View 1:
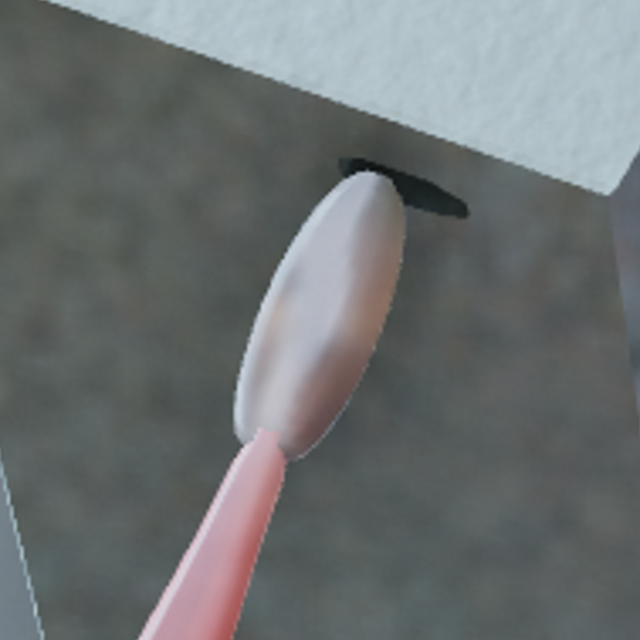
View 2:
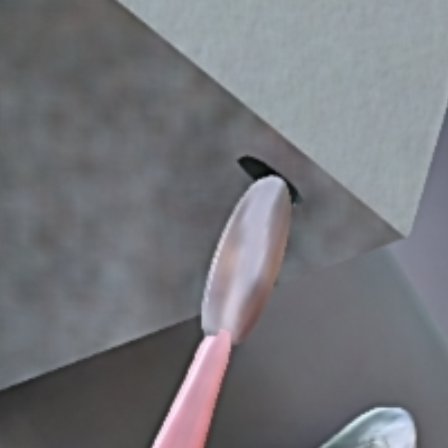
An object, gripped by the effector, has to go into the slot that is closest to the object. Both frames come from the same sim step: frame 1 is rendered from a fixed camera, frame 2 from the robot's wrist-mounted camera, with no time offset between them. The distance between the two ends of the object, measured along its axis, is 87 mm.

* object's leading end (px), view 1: [377, 179]
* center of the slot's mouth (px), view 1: [403, 188]
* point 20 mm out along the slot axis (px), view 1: [226, 479]
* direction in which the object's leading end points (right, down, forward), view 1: [0.35, -0.86, 0.38]
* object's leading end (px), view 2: [276, 180]
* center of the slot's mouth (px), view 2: [271, 180]
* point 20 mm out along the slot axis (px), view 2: [206, 358]
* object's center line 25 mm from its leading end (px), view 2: [185, 429]
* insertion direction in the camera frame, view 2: [0.26, -0.82, 0.51]
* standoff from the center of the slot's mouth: 1.3 mm
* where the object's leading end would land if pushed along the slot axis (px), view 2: [280, 170]
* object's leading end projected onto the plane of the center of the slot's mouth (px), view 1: [388, 161]
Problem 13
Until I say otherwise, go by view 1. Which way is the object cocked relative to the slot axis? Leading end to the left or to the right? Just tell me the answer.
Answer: left
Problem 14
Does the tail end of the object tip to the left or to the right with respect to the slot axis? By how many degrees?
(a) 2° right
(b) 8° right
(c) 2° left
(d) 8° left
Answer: b
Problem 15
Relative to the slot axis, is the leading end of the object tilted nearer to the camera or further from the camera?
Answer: nearer
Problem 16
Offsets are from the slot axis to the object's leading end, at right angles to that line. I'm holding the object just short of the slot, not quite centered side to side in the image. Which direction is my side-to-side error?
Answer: Leftward.
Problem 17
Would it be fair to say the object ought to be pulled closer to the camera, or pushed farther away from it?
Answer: pushed
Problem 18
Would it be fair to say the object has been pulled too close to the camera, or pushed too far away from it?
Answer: pulled
